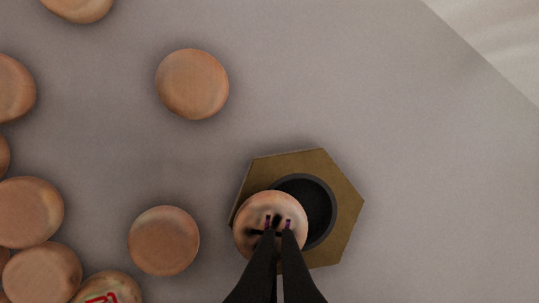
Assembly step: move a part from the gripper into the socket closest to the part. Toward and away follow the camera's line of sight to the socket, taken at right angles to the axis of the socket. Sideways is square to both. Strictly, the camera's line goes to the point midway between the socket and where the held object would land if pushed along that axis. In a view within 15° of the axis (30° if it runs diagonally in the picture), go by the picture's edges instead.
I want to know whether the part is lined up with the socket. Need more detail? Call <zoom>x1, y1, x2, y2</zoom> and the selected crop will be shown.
<zoom>170, 83, 390, 303</zoom>
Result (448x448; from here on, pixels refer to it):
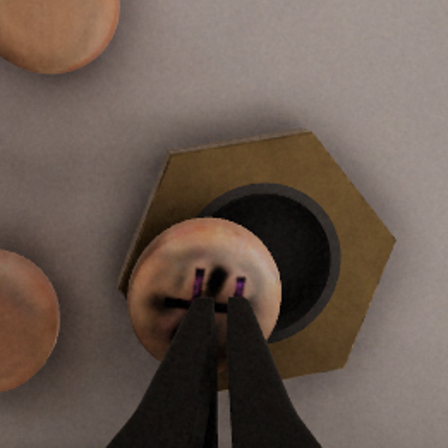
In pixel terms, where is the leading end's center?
(205, 285)
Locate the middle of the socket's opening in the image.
(259, 264)
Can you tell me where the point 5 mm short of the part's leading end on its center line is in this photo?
(204, 294)
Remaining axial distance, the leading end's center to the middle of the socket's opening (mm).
7 mm
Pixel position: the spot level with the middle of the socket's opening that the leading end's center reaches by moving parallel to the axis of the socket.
(201, 275)
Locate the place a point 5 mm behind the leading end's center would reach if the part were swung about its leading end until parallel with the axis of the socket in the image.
(208, 292)
